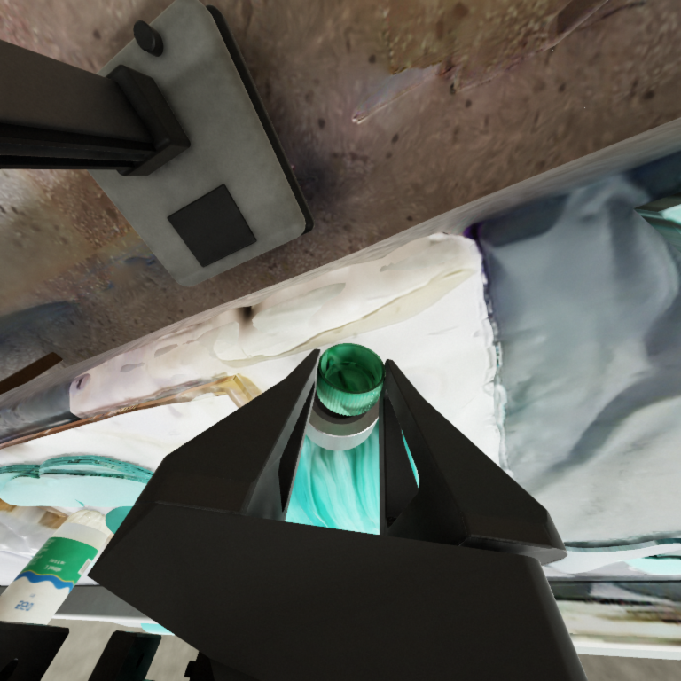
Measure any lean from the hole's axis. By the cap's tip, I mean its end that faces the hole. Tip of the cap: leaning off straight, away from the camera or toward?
Toward

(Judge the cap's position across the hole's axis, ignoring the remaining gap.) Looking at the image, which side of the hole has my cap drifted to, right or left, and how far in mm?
Right, 3 mm

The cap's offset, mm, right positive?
3 mm

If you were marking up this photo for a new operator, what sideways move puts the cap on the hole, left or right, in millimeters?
Left, 3 mm

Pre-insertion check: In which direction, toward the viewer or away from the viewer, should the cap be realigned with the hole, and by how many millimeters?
Away from the viewer, 12 mm

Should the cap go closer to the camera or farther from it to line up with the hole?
Farther
